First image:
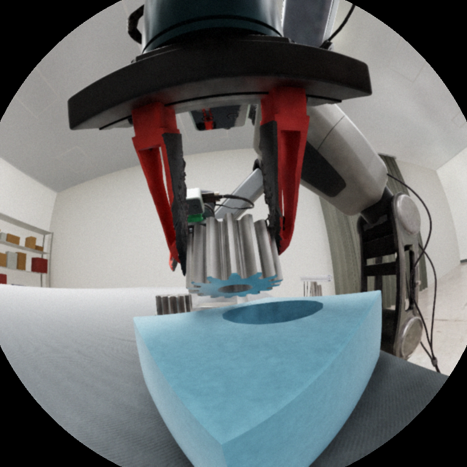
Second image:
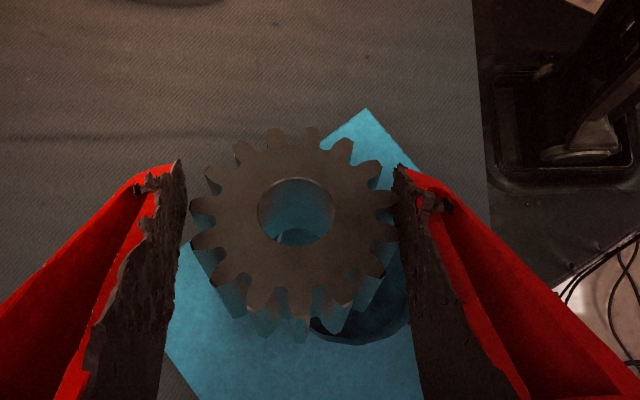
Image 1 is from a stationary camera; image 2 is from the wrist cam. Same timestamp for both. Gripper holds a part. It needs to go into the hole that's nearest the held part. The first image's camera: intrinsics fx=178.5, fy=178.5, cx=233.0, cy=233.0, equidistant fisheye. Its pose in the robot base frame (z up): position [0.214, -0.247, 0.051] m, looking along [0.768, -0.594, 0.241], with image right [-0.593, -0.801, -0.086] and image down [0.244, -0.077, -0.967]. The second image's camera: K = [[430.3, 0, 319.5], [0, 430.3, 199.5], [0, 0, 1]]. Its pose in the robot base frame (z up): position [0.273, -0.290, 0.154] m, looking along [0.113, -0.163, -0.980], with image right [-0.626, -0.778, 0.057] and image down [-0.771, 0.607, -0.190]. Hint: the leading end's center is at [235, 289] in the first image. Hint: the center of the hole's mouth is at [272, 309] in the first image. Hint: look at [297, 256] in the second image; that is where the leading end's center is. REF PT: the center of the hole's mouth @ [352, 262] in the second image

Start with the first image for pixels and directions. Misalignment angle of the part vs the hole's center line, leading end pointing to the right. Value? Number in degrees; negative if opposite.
2

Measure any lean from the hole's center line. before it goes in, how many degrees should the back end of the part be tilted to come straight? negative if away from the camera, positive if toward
+17°

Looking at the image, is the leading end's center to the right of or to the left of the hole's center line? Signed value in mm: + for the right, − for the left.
-15.6

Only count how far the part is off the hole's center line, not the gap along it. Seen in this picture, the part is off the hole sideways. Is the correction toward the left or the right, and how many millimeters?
Toward the right, 15.6 mm
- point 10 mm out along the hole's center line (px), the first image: [270, 287]
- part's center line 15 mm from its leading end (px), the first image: [232, 258]
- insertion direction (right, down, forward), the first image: [0.09, 0.97, -0.24]
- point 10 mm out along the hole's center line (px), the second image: [358, 260]
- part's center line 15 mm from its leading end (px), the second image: [296, 231]
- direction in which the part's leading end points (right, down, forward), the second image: [-0.04, 0.47, 0.88]
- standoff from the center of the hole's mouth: 11.0 mm
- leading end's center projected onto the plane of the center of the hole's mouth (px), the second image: [296, 258]
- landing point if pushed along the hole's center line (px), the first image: [237, 313]
